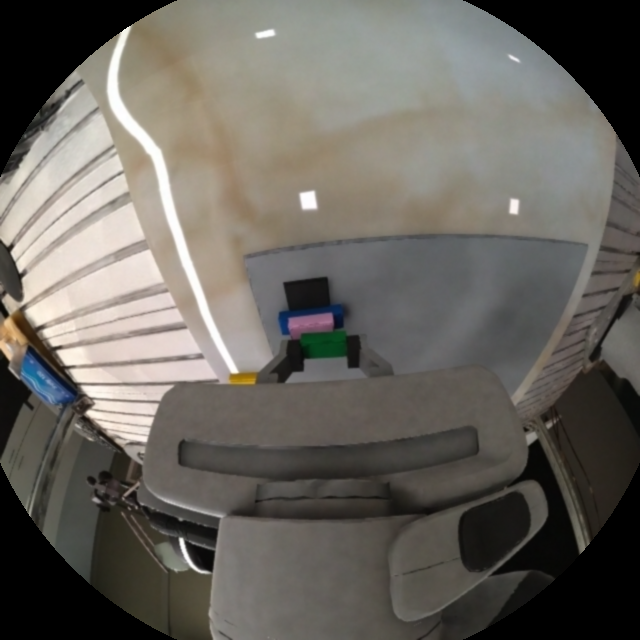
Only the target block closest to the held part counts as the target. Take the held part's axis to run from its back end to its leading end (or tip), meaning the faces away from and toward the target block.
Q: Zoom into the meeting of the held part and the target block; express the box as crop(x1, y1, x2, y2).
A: crop(260, 280, 370, 390)
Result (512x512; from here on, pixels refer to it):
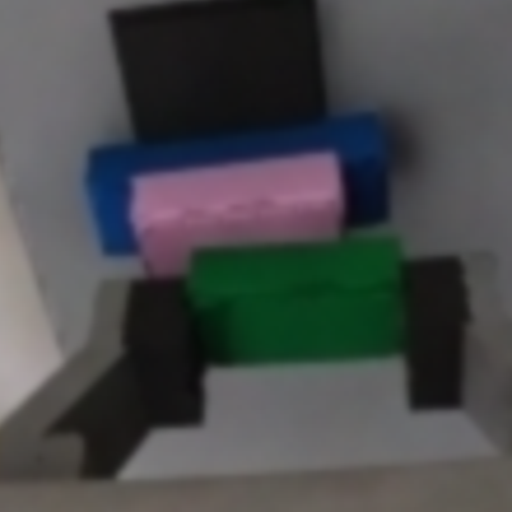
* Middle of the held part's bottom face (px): [298, 280]
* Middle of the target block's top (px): [243, 250]
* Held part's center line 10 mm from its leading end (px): [299, 325]
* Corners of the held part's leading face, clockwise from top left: [190, 247], [400, 235], [401, 311], [202, 322]
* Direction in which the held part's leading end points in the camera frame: [0.00, -0.61, 0.80]
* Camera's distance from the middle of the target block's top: 17.2 cm
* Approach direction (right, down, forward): [-0.06, -0.62, 0.78]
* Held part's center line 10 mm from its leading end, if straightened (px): [303, 326]
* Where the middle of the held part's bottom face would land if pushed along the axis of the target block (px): [297, 274]
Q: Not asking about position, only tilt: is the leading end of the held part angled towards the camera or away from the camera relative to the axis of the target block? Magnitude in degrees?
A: Away, 1 degree
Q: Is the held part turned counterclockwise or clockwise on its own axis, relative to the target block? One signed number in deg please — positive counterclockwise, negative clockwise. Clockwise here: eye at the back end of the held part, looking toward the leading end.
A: -2
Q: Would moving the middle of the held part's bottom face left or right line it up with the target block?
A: Left
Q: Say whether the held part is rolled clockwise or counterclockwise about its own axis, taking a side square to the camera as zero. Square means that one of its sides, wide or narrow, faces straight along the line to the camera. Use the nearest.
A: Counterclockwise
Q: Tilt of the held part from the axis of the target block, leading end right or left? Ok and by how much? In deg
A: Right, 4 degrees
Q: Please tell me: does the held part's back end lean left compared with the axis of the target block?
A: Yes
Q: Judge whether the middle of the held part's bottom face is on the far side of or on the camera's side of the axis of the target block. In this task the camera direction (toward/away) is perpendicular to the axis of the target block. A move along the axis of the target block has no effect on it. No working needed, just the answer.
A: Far side
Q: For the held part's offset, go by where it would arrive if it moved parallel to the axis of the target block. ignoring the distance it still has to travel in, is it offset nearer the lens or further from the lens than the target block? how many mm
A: further from the lens, 6 mm
